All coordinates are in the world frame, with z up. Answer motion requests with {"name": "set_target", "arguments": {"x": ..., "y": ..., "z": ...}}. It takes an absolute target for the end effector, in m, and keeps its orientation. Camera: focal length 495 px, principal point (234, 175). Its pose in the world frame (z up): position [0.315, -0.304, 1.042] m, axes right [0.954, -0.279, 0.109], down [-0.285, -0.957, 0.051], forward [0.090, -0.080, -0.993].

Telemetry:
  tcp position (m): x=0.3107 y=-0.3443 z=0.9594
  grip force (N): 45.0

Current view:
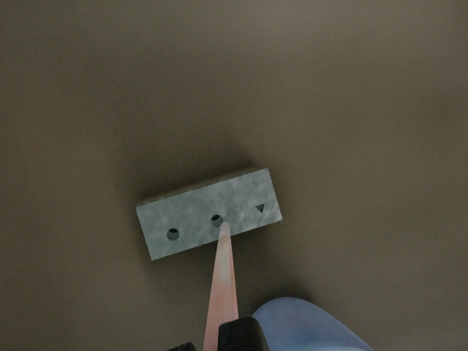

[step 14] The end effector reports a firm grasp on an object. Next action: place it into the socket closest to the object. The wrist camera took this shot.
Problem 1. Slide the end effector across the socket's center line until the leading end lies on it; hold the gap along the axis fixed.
{"name": "set_target", "arguments": {"x": 0.3075, "y": -0.3417, "z": 0.9594}}
